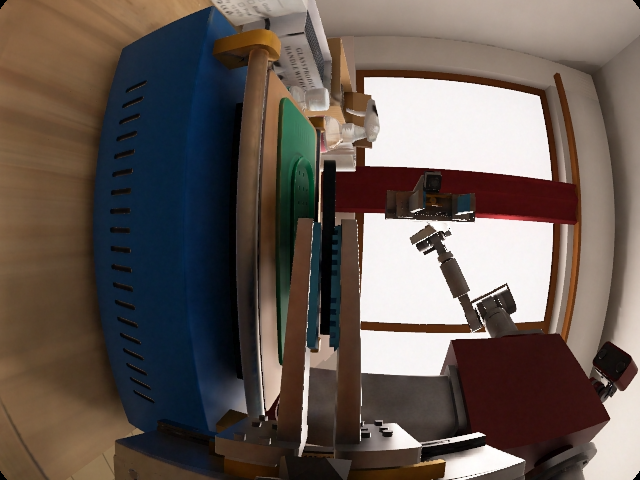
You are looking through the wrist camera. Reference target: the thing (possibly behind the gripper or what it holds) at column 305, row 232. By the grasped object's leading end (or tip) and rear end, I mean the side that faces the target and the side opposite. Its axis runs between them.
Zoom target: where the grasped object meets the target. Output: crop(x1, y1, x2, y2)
crop(110, 50, 450, 390)
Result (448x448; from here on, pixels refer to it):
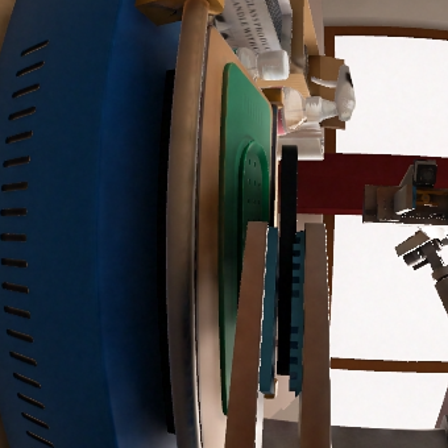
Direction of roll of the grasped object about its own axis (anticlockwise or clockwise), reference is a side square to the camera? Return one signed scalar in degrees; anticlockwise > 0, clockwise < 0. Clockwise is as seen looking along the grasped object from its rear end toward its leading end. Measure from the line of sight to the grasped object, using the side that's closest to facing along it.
6
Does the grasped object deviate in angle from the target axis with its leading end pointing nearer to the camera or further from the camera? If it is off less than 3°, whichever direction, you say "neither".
Nearer
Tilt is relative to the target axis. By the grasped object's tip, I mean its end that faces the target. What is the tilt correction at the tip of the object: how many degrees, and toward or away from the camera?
9° away from the camera
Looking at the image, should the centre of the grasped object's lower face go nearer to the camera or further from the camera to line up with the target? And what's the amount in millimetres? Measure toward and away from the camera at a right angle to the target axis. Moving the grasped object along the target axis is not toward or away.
Can't tell exactly from this view: somewhere between 6.0 mm nearer and 6.0 mm further. I'd look again from closer, or from another side.
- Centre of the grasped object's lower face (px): (285, 241)
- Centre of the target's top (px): (257, 240)
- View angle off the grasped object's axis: 89°
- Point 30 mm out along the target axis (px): (313, 242)
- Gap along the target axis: 16.2 mm
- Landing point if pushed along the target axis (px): (255, 240)
